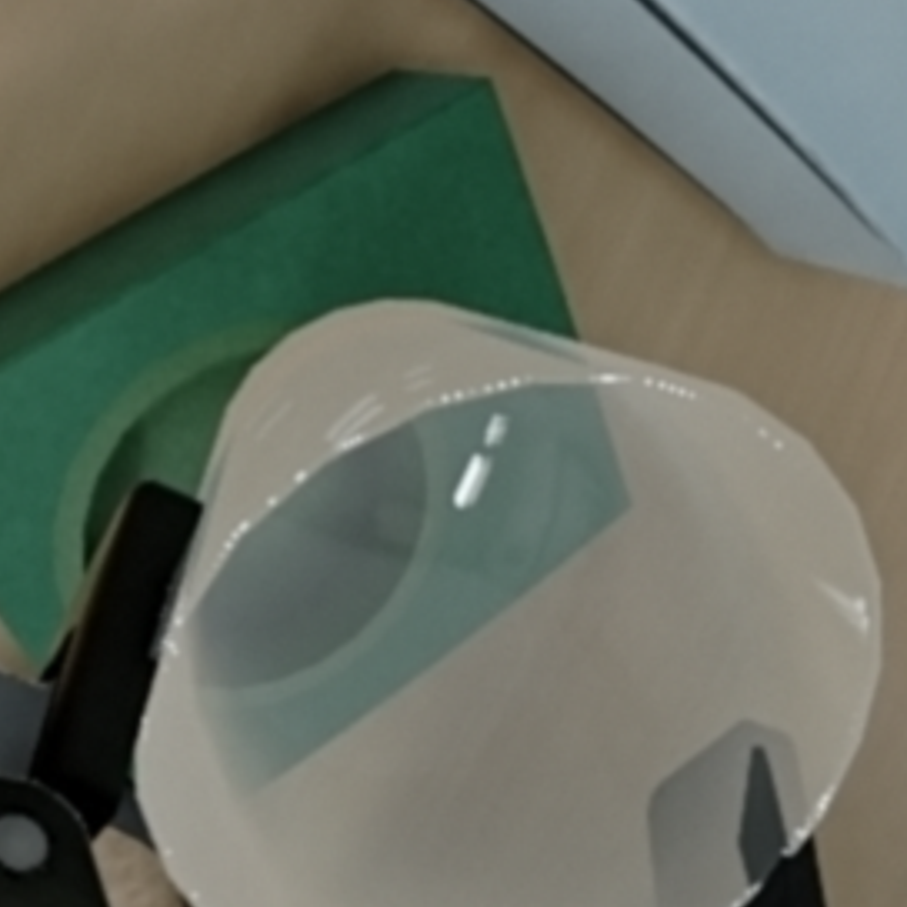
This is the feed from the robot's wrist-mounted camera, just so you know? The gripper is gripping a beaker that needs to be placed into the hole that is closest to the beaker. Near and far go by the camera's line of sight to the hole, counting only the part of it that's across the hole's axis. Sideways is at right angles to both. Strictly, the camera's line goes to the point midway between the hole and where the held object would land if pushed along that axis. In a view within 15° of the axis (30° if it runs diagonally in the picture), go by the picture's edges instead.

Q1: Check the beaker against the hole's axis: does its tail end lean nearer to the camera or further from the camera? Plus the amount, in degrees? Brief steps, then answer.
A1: If it were straight, the beaker would be seen about 39° from end-on
It's seen about 21° from end-on
Its tail end leans 39 - 21 = 18° nearer to the camera, so its leading end points further from the camera
Answer: 18° nearer

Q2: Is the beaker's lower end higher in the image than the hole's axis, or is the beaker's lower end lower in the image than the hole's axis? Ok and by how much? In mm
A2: 20.4 mm higher

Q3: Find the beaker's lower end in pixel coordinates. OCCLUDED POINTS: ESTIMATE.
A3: (396, 481)

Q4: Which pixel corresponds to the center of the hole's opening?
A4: (266, 529)

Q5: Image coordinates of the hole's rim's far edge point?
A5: (377, 615)

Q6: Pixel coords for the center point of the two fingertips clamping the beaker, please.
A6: (460, 628)

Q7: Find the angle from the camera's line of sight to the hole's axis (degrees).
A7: 35

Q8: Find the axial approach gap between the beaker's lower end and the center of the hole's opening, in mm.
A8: 17.7

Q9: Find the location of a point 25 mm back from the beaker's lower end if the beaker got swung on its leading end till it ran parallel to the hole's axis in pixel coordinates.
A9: (485, 545)

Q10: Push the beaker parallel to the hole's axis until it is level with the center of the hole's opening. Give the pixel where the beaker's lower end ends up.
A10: (345, 444)

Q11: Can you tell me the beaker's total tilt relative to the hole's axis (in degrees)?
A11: 22
